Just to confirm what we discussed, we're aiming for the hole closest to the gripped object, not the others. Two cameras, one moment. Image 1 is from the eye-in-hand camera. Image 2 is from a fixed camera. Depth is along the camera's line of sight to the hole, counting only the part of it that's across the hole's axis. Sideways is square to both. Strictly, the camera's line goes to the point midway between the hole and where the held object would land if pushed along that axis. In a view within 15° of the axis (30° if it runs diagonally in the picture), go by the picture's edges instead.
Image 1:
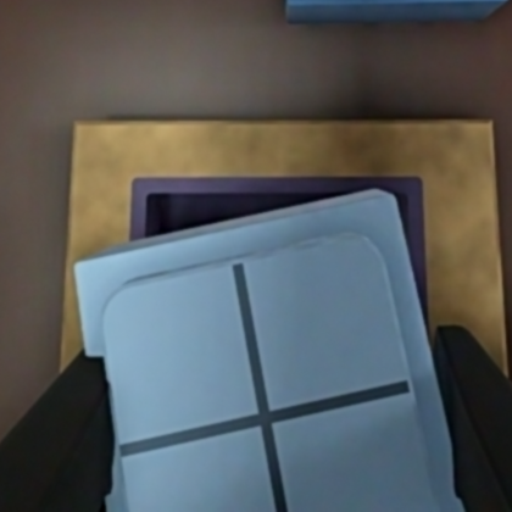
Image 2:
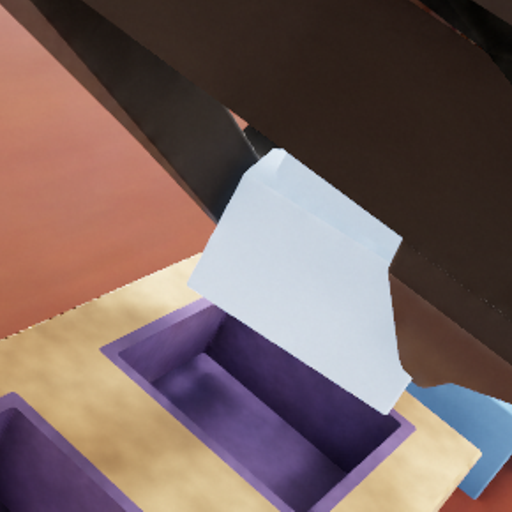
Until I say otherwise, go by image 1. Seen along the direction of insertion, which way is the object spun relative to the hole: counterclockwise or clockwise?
It's spun counterclockwise.

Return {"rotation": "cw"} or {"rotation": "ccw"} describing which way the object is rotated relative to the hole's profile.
{"rotation": "ccw"}

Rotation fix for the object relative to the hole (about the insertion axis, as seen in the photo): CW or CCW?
CW

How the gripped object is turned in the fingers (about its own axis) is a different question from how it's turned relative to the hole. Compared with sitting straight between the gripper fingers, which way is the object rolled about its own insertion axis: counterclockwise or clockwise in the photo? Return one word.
counterclockwise
